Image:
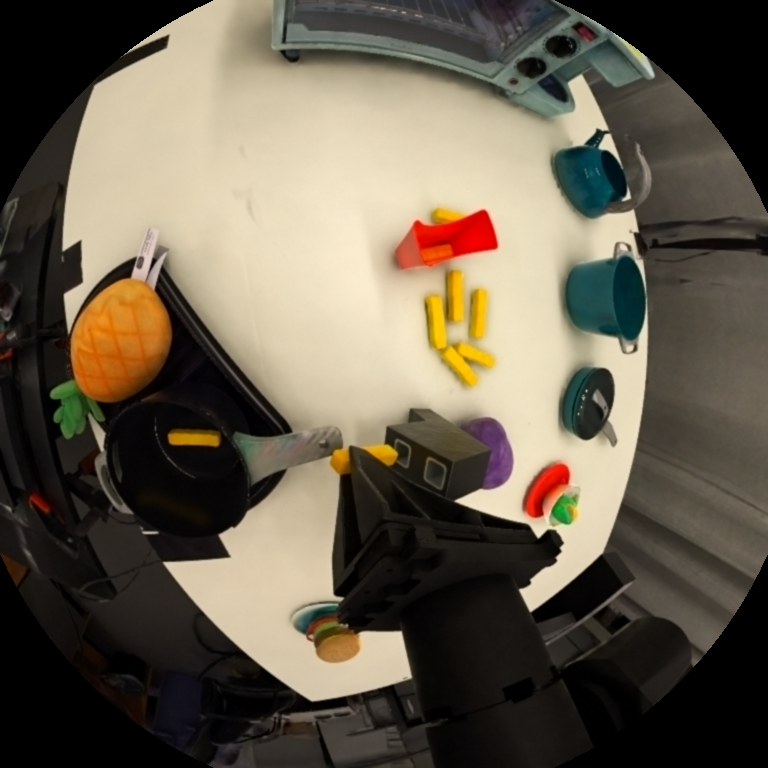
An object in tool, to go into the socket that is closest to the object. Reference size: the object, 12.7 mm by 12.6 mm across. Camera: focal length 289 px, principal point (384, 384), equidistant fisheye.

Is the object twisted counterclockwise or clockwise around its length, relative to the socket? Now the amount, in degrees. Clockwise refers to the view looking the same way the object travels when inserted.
clockwise, 15°

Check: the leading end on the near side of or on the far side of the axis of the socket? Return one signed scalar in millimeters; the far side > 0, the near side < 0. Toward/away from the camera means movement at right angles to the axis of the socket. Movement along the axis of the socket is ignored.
-0.4

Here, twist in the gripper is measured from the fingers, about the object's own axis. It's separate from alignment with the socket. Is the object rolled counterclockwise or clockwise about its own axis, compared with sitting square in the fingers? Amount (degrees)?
counterclockwise, 5°

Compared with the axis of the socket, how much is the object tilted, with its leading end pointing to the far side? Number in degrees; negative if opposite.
13

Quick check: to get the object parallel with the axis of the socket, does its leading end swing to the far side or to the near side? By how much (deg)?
near side, 13°

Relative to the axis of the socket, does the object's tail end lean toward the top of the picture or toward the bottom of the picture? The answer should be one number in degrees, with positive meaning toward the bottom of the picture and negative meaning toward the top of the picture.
-1
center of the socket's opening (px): (401, 453)
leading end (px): (392, 454)
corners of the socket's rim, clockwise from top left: (396, 440), (409, 447), (406, 466), (394, 458)
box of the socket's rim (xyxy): [394, 440, 409, 466]
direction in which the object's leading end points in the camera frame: [0.67, 0.08, 0.74]
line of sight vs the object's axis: 41°
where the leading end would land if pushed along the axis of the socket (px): (401, 452)
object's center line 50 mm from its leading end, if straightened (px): (330, 466)
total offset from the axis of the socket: 0.6 mm
